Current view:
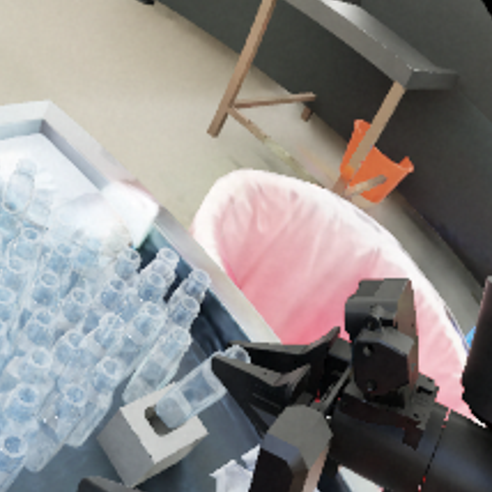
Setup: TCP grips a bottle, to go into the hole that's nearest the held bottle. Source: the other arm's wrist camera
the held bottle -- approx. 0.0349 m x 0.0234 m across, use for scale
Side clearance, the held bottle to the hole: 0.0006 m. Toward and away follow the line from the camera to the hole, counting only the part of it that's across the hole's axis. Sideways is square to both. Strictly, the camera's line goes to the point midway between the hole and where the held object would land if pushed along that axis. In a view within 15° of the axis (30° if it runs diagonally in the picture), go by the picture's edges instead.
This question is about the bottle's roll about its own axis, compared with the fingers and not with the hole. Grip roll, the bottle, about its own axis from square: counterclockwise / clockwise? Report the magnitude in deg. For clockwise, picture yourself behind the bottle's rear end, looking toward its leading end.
4 deg counterclockwise

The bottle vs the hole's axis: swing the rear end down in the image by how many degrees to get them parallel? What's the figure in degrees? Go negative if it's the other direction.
-9

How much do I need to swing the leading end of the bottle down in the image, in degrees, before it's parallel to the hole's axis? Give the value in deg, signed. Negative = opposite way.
9

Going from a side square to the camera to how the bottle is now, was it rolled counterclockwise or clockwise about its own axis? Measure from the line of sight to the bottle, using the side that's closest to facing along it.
counterclockwise

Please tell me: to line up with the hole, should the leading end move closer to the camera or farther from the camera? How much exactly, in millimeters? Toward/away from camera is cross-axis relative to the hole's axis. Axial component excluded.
Hard to tell from this view: probably between 13.0 mm closer and 3.0 mm closer. A closer look or another angle would help.

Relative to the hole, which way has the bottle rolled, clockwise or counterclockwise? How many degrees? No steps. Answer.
15 deg counterclockwise

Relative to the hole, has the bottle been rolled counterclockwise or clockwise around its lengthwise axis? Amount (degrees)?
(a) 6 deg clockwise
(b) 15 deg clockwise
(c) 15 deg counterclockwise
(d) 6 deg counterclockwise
c

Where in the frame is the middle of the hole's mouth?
[166, 416]

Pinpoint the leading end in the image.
[172, 408]

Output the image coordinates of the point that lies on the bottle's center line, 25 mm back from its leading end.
[192, 394]

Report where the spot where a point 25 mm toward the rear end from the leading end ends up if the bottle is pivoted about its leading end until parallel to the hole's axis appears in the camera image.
[188, 389]

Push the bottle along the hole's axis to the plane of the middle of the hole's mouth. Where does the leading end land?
[169, 411]
